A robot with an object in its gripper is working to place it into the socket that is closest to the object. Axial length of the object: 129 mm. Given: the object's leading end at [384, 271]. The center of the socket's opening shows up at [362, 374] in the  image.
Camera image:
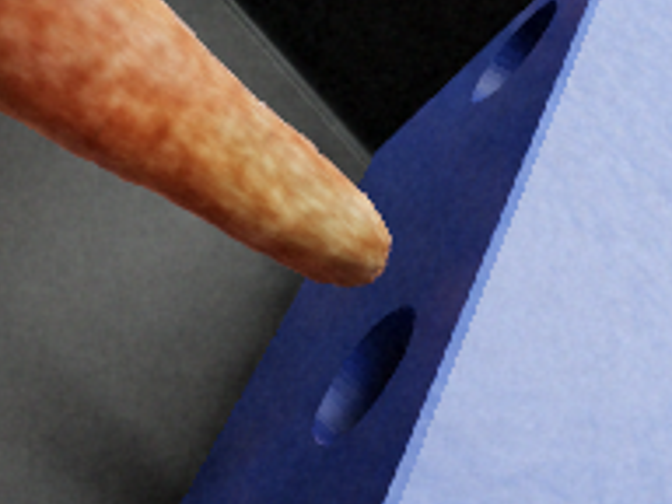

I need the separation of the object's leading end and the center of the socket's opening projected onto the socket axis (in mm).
3 mm
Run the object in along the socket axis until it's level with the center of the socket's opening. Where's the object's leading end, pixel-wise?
[422, 297]
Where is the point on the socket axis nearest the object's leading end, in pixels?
[325, 346]
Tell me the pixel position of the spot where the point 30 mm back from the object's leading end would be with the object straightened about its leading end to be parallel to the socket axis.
[81, 60]
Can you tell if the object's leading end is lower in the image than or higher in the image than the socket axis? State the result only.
higher
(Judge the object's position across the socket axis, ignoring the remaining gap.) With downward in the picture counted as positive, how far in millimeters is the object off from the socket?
-8 mm
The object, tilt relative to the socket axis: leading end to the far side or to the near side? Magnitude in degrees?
far side, 7 degrees
